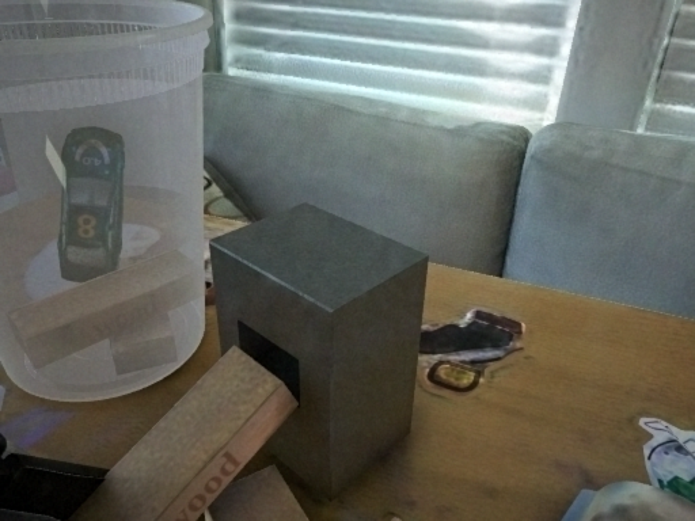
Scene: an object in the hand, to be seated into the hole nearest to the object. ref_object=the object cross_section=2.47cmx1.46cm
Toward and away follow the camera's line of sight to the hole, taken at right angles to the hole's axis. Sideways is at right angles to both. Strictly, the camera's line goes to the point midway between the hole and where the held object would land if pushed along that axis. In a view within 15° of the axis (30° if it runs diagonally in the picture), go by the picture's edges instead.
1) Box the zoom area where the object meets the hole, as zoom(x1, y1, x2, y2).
zoom(30, 181, 370, 521)
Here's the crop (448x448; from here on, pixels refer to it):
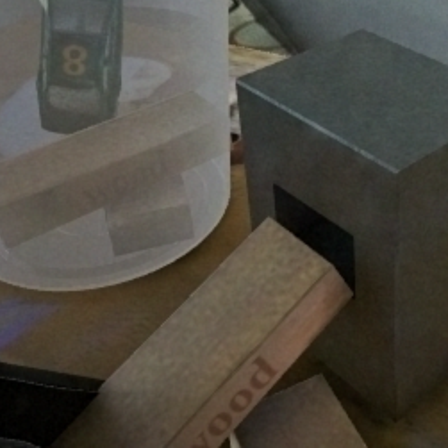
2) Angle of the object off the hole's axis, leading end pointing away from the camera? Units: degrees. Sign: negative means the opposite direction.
-20
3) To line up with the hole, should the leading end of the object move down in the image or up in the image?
up
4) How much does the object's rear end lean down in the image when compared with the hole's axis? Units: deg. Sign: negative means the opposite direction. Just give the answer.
16
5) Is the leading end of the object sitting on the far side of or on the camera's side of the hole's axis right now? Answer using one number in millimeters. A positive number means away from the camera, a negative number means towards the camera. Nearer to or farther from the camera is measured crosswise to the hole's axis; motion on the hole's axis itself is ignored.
-4.3
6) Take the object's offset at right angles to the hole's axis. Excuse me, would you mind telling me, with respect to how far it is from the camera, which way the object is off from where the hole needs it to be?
Too near the camera
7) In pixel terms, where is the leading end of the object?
[311, 254]
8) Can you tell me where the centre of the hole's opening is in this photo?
[313, 240]
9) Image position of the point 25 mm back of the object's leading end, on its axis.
[235, 335]
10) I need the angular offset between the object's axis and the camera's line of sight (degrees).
83°
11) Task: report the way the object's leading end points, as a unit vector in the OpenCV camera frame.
[0.65, -0.68, 0.35]
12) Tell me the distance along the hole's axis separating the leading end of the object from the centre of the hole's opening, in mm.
4.7 mm
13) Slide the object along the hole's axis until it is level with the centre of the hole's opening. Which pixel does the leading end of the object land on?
[326, 245]
